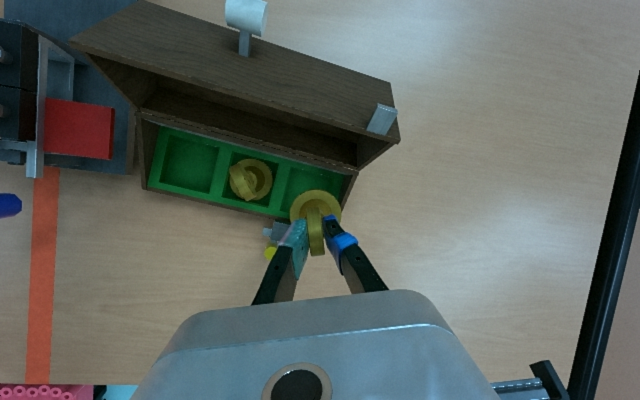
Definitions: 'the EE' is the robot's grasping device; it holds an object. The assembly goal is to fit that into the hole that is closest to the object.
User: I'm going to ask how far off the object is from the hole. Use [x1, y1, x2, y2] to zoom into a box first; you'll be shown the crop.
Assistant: [220, 120, 370, 270]
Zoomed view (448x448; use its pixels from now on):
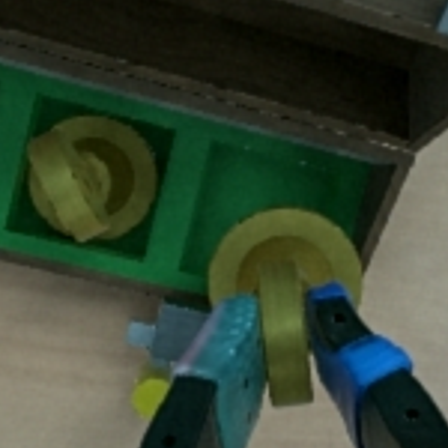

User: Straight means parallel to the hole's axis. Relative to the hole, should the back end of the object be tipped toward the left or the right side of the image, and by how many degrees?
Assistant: Toward the right side, 7 degrees

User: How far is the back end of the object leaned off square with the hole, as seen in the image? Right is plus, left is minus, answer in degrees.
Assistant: -7°

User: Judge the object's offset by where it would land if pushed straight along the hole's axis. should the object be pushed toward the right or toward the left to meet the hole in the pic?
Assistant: toward the left

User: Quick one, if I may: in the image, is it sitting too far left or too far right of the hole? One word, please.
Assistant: right

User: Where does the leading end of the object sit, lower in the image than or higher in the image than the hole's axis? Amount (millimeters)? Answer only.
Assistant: 11.8 mm lower

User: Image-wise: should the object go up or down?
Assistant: Up

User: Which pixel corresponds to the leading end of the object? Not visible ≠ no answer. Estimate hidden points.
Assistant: (285, 280)

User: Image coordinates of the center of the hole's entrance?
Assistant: (260, 221)

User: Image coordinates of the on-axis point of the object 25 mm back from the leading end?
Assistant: (285, 298)

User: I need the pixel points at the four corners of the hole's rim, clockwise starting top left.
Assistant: (210, 137), (342, 172), (308, 302), (177, 271)

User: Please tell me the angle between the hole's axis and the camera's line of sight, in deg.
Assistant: 7

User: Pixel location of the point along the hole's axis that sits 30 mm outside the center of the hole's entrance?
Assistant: (270, 230)

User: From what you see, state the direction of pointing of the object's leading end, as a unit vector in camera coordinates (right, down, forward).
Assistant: [-0.02, -0.12, 0.99]

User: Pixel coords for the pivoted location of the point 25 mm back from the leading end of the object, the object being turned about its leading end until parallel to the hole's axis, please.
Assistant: (298, 297)

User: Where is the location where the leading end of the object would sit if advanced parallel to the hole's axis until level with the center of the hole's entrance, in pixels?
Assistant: (268, 258)

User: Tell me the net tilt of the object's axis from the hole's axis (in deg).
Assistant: 7
